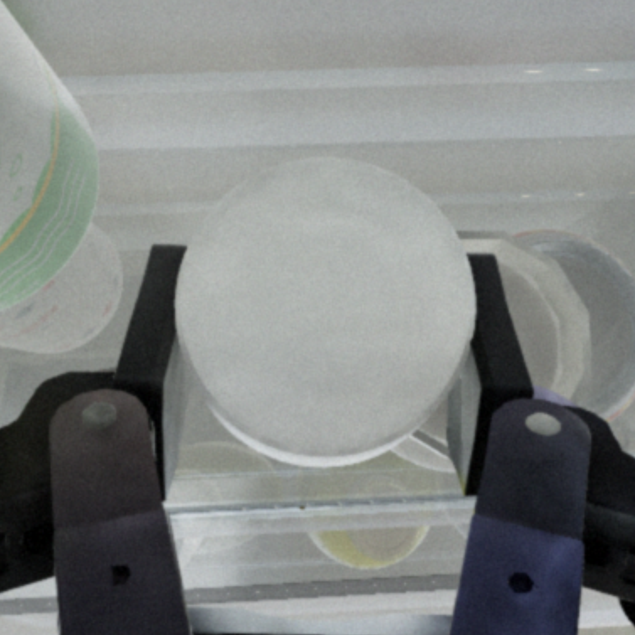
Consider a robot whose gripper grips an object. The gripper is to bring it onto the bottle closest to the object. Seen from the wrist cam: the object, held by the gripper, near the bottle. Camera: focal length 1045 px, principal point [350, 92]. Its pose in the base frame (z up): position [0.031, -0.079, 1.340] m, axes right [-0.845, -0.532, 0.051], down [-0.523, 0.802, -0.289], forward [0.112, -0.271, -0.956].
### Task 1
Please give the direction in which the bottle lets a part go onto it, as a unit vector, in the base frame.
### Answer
[0.00, 0.00, -1.00]
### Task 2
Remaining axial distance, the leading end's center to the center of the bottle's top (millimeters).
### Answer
Unclear when looking along the axis: about 0 to 9 mm. A look from the side would help.
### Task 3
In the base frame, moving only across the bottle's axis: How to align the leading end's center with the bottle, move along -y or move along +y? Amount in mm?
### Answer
11 mm -y
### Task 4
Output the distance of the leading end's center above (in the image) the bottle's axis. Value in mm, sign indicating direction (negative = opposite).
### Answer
3
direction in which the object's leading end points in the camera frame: [-0.05, 0.39, 0.92]
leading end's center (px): [323, 321]
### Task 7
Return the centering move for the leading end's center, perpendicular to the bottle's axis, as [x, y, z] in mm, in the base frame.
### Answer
[-23.7, -11.5, 0.0]
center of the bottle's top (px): [480, 342]
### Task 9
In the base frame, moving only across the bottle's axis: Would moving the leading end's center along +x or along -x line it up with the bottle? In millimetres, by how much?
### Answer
24 mm -x
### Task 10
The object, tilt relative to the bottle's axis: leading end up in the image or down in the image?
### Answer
down
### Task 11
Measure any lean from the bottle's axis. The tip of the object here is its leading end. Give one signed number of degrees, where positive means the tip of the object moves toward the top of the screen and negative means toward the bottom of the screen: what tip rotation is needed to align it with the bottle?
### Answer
6
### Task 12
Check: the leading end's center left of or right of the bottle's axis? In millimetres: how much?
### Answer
26 mm left
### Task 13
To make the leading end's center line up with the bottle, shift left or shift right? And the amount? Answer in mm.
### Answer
26 mm right
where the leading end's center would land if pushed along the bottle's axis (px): [322, 324]
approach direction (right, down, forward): [-0.05, 0.29, 0.96]
